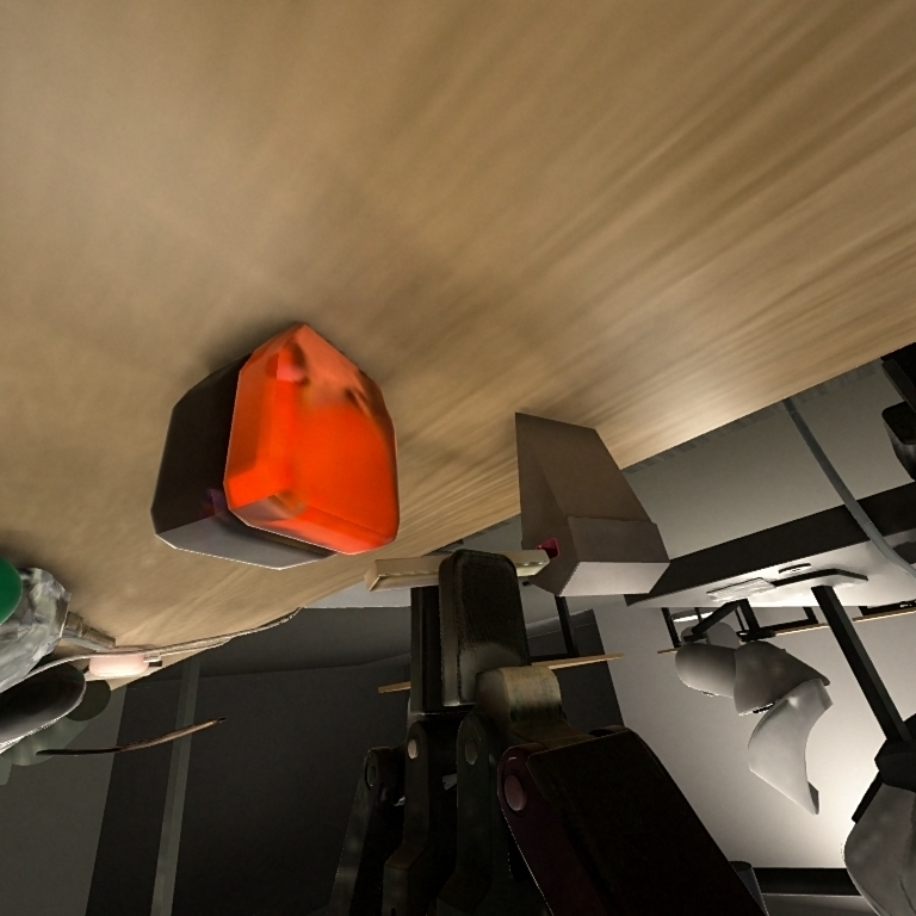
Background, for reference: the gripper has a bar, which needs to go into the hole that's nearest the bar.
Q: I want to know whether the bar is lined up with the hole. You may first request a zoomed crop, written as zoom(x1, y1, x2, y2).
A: zoom(480, 500, 600, 620)
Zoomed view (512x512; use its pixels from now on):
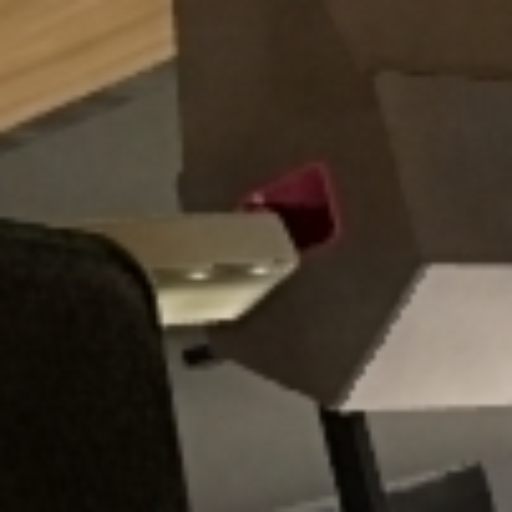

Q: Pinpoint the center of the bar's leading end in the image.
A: (256, 264)

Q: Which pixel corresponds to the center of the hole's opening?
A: (287, 219)

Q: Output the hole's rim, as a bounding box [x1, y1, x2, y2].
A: [241, 164, 336, 271]

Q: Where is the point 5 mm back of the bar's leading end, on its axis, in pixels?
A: (208, 268)

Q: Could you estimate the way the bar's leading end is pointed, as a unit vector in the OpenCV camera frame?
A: [0.82, 0.07, 0.56]

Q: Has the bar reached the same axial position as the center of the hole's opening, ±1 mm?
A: No

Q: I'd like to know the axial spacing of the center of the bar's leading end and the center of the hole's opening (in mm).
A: 3.3 mm

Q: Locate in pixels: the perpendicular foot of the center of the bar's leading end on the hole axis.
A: (255, 218)

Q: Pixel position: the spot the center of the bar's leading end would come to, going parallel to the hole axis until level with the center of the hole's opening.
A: (288, 264)

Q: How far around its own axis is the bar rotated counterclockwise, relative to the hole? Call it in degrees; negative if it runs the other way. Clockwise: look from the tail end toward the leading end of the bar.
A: +13

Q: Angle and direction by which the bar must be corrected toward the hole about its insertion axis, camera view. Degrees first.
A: 13° clockwise

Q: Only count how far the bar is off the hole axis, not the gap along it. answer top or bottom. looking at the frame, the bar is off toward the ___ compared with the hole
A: bottom

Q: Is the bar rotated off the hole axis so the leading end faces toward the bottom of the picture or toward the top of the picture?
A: Up

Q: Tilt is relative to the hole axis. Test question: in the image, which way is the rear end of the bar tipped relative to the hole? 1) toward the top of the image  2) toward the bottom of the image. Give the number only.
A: 2

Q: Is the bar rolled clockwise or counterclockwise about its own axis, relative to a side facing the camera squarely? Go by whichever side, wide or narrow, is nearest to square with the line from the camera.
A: Counterclockwise

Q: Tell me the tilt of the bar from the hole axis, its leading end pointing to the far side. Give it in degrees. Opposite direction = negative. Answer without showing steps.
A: +4
